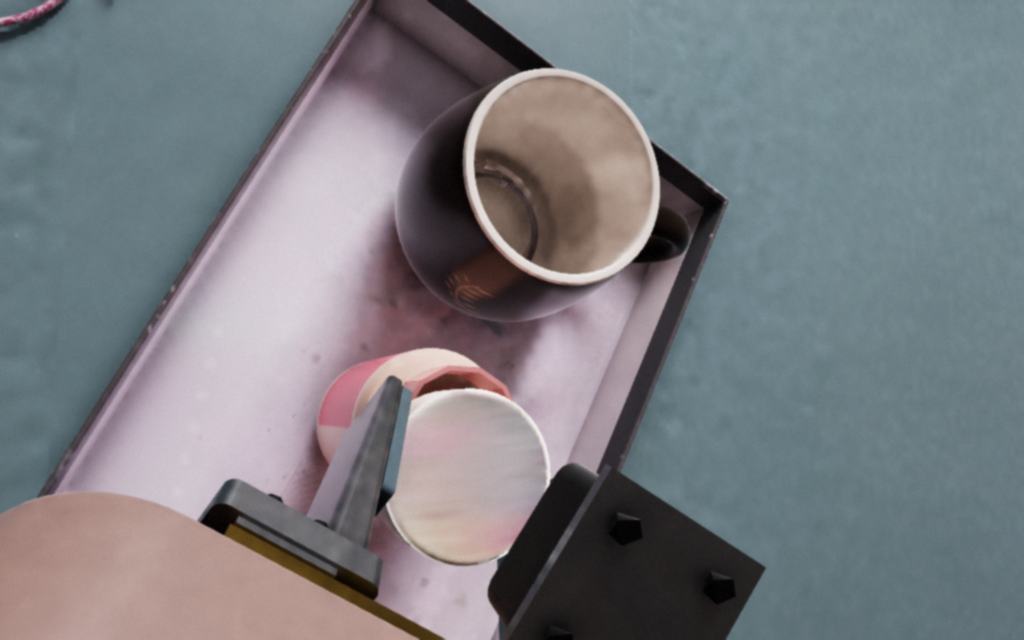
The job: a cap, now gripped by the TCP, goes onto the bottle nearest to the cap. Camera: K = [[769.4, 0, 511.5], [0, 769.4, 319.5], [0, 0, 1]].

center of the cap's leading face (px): (448, 470)
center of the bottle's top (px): (462, 429)
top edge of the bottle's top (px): (471, 365)
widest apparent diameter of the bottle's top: 130 px
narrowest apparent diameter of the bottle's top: 119 px
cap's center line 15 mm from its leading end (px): (466, 475)
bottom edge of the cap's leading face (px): (435, 552)
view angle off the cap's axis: 18°
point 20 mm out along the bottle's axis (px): (489, 431)
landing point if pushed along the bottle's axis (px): (436, 467)

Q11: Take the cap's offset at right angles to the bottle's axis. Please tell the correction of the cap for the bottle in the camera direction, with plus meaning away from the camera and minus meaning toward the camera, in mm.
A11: +5.7 mm

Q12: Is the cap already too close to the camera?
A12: Yes

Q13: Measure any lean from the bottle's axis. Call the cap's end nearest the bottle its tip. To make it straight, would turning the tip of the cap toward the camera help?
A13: Yes

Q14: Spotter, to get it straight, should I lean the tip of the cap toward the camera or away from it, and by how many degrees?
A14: Toward the camera, 2°
